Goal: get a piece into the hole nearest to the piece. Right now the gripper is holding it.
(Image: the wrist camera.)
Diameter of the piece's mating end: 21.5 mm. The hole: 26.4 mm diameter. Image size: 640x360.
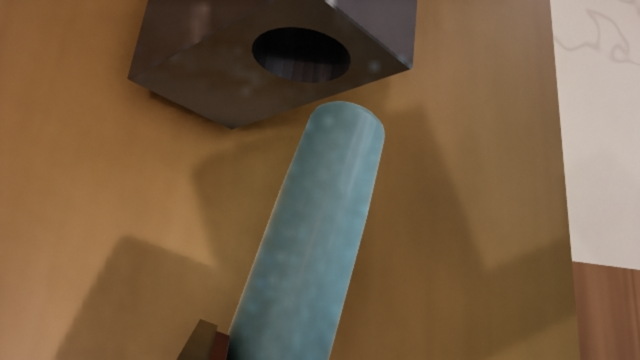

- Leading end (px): (349, 120)
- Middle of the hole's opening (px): (301, 57)
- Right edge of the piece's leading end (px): (384, 129)
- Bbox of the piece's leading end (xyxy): [314, 97, 384, 140]
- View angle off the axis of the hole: 58.4 degrees
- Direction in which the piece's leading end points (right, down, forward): [0.28, -0.85, 0.44]
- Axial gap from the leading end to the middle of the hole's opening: 16.1 mm
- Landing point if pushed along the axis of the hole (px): (355, 65)
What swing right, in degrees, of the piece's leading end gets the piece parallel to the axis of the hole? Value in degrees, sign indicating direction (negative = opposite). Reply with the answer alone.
-9.9
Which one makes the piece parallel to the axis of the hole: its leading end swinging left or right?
Left
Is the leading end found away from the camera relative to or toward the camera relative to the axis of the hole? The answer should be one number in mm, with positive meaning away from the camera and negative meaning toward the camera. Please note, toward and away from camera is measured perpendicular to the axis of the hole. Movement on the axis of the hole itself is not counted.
0.7
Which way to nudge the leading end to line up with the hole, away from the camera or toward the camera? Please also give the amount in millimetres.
Toward, 0.7 mm
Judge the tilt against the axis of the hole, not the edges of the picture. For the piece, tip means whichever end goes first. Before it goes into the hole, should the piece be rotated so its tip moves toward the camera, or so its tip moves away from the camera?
It should be rotated so its tip moves toward the camera.
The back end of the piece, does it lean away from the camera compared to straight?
No
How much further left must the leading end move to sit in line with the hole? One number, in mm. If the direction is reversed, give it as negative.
14.6
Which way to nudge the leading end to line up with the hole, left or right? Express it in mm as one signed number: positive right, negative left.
-14.6
